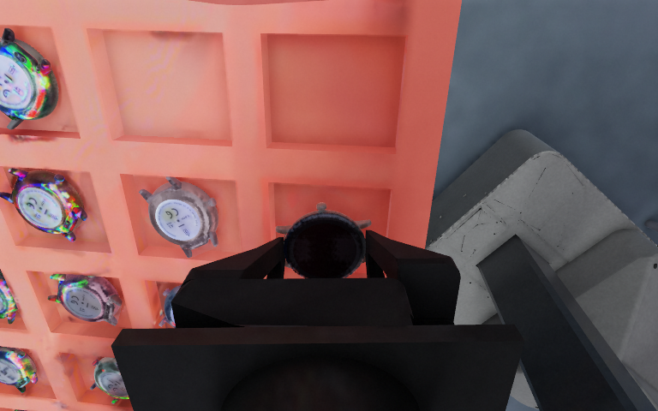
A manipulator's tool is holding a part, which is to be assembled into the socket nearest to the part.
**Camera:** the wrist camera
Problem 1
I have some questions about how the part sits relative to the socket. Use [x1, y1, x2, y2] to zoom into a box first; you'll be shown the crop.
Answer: [240, 110, 460, 330]
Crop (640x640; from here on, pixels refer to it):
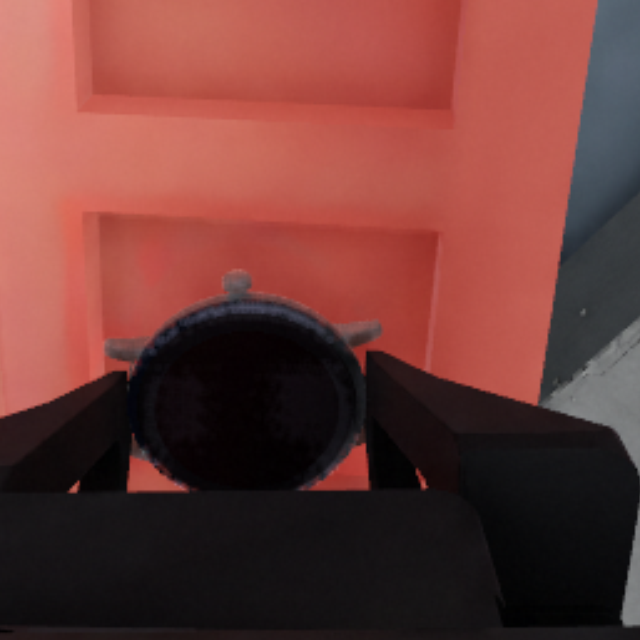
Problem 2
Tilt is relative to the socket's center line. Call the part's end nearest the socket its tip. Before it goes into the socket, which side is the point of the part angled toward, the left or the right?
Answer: It's angled toward the left.
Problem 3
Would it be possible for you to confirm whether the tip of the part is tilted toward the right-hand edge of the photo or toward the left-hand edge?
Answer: It is tilted toward the left-hand edge.
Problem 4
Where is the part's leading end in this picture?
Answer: x=246, y=380
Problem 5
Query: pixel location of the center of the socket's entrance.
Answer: x=256, y=350
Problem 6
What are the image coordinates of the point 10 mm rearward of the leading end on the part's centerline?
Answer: x=247, y=409
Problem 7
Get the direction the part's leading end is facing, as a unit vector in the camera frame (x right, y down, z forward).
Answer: [-0.02, -0.43, 0.90]
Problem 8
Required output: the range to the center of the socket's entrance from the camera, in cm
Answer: 21.4 cm
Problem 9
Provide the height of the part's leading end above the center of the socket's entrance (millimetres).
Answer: 11.9
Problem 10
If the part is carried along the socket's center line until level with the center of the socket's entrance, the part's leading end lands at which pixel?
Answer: x=253, y=348
